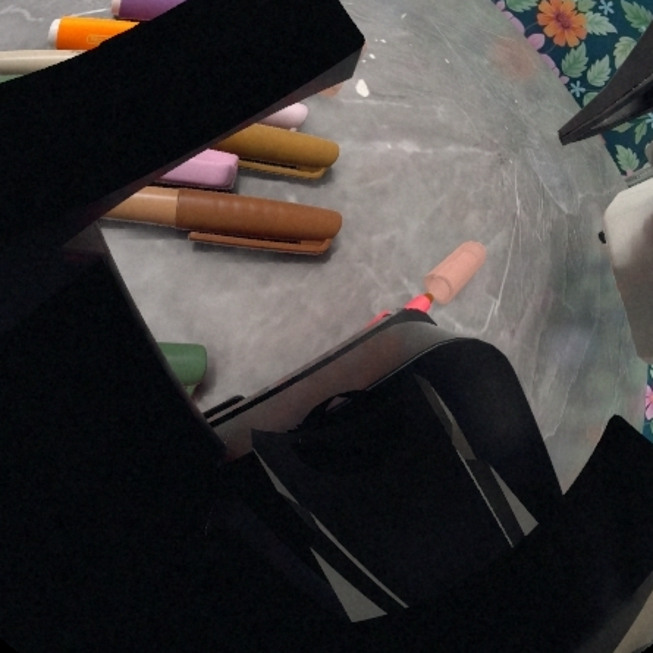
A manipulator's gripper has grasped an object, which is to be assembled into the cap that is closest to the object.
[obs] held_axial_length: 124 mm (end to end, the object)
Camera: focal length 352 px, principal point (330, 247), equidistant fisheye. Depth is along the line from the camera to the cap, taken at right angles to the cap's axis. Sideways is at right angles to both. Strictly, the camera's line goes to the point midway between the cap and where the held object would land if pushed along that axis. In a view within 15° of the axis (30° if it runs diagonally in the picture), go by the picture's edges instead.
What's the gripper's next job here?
Tilt the object's back end 4° away from the viewer, pivoting on its leading end. Move the object 1.6 mm toward the viewer. Then guide it straight in.
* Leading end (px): (432, 294)
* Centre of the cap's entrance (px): (438, 288)
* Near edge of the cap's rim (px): (444, 282)
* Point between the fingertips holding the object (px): (285, 418)
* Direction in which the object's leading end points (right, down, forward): [0.68, -0.39, 0.62]
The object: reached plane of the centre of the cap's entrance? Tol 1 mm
No
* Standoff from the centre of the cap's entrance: 3.9 mm
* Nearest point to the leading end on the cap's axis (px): (433, 293)
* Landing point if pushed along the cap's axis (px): (437, 290)
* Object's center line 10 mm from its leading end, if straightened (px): (419, 307)
